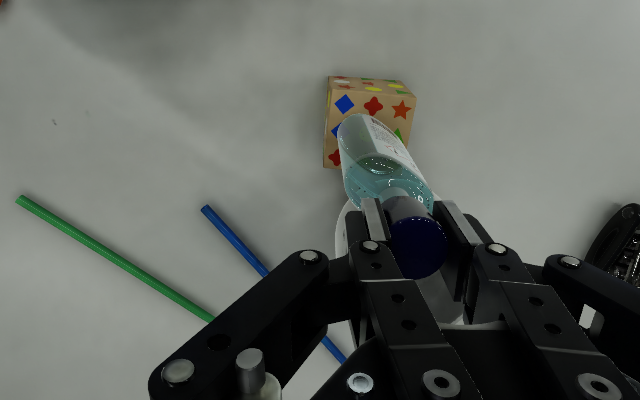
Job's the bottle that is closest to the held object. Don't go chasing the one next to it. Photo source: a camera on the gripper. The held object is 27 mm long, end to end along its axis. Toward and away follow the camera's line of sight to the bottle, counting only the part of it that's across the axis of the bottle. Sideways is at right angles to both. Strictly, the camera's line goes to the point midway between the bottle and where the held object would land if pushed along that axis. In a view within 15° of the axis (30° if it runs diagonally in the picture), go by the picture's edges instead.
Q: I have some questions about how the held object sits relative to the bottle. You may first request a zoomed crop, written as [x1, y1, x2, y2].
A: [330, 160, 450, 280]
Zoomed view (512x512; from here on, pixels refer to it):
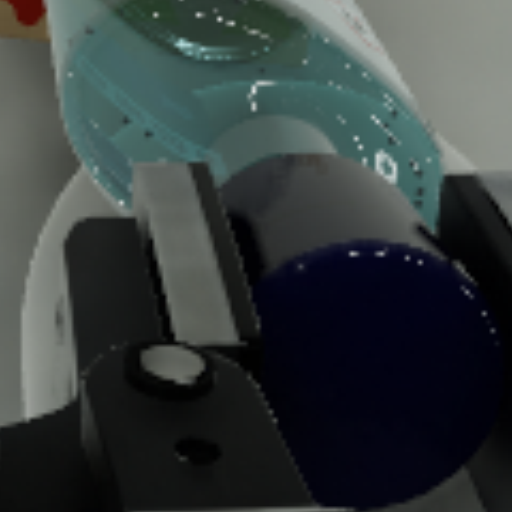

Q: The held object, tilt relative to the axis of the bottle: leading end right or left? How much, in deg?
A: 2 deg left

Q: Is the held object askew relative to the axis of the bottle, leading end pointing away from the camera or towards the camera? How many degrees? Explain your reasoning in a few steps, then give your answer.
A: Leading end at x=301, y=269
20 mm back along its center line: x=344, y=352
If it were straight, that would be at x=343, y=378
The difference has a component of 22.6 px towards the camera
At about 9.93 px/mm, that's 22.6 / 9.93 = 2.3 mm
Its rear end leans asin(2.3 / 20) = 7° that way, so its leading end points away from the camera
Answer: 7 deg away

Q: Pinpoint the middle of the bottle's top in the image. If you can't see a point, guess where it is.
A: x=270, y=181

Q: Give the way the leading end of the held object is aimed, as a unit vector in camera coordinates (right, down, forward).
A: [0.00, -0.30, 0.95]

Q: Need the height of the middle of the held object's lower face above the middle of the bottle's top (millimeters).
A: 21.5

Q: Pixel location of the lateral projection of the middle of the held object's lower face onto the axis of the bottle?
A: x=307, y=275

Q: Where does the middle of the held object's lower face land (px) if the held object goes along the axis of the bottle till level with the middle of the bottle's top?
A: x=265, y=176
